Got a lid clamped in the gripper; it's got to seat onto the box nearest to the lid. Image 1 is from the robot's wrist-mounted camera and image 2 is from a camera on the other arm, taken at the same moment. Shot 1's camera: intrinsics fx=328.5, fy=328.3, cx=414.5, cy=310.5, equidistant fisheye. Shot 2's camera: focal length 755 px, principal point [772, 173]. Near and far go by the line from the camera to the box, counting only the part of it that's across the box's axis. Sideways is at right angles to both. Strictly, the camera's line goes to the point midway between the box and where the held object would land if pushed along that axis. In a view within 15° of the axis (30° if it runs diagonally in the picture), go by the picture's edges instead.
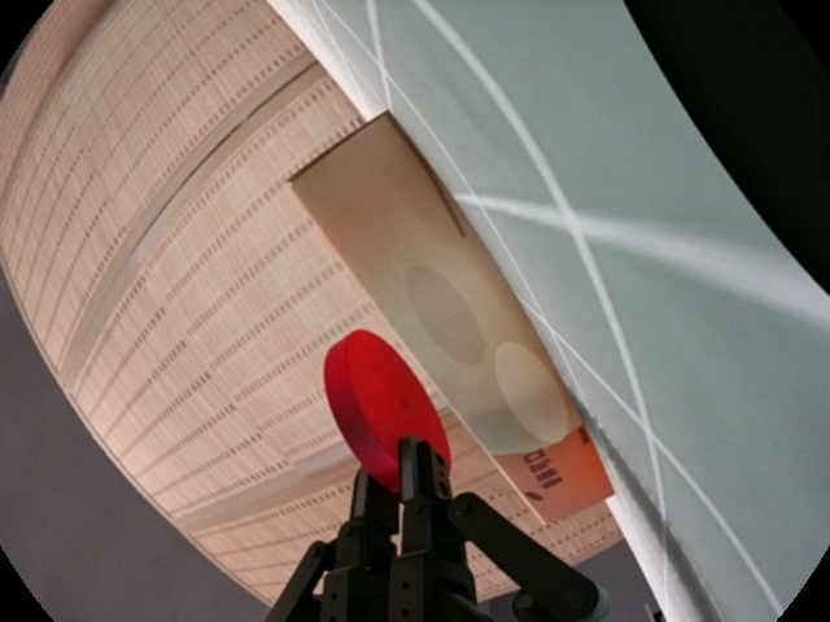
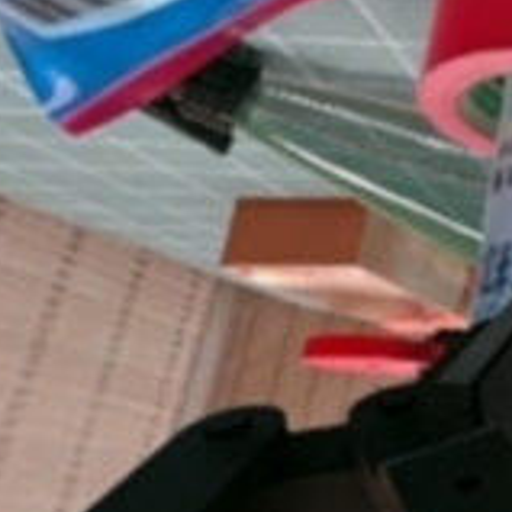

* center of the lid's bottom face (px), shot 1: [405, 403]
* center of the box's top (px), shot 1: [446, 367]
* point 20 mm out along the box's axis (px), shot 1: [415, 385]
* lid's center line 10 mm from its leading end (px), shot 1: [390, 411]
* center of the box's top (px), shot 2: [376, 305]
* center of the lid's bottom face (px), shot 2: [379, 345]
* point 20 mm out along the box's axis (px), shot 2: [371, 332]
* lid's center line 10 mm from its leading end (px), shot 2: [377, 359]
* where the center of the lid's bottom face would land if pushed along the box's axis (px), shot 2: [387, 306]
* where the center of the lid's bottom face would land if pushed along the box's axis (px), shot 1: [450, 377]

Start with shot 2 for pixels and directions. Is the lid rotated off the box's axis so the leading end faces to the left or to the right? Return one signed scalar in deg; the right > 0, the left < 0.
0

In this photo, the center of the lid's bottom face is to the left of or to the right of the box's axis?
right
